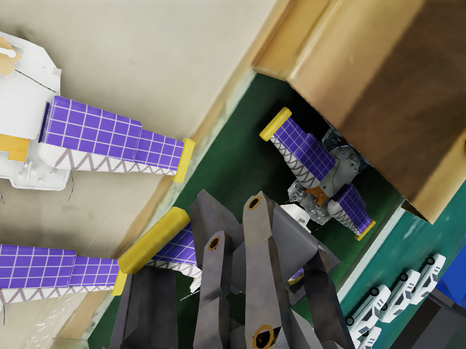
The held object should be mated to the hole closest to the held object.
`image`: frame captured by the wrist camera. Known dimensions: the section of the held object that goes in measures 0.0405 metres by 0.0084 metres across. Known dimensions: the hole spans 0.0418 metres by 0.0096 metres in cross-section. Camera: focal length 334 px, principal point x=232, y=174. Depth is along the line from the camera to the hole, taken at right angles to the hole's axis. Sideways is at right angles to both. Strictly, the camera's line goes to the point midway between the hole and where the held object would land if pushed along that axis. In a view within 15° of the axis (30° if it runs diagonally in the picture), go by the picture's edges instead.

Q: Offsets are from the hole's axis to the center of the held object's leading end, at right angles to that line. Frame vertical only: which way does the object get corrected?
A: Toward the bottom
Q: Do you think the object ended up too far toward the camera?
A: Yes
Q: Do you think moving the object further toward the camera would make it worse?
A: Yes
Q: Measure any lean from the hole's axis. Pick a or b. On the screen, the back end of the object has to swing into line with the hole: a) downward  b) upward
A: a
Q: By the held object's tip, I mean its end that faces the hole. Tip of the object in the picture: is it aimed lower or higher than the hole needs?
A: lower
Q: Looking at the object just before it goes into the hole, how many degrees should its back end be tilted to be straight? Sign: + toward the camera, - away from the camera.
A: -3.0°
